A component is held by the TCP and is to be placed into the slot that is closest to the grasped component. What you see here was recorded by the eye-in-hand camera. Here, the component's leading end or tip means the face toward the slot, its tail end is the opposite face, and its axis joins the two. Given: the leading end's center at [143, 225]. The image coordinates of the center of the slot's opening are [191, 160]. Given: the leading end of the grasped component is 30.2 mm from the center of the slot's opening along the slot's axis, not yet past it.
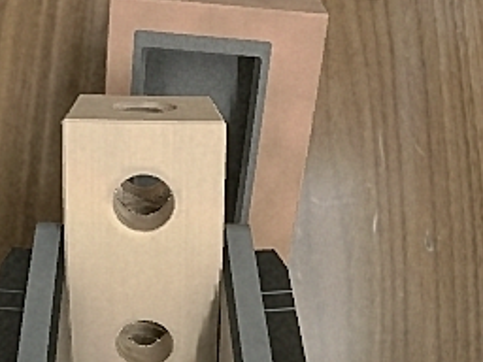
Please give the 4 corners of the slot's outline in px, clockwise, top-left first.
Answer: [141, 46], [262, 57], [235, 256], [130, 247]
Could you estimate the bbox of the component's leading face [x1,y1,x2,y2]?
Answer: [78, 93, 210, 338]
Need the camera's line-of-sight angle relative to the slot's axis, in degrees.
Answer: 28°
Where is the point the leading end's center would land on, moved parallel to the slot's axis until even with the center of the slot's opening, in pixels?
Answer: [154, 164]
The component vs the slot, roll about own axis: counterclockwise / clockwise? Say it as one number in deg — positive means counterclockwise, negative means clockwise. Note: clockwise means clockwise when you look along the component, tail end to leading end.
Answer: 3
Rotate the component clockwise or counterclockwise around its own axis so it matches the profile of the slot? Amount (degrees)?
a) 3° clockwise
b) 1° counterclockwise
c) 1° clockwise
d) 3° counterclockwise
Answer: a
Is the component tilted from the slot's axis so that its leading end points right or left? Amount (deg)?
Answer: Left, 4°
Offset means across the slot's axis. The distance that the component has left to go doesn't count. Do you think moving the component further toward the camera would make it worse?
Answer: No
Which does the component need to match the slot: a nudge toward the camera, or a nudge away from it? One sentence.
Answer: It needs a nudge toward the camera.
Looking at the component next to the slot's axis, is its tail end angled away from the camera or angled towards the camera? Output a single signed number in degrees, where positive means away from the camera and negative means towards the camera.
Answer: -14
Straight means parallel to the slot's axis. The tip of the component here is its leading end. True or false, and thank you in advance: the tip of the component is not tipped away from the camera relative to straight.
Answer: False
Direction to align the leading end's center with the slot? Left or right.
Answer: Right
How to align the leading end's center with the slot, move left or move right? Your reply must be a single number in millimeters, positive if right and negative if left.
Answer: 10.0
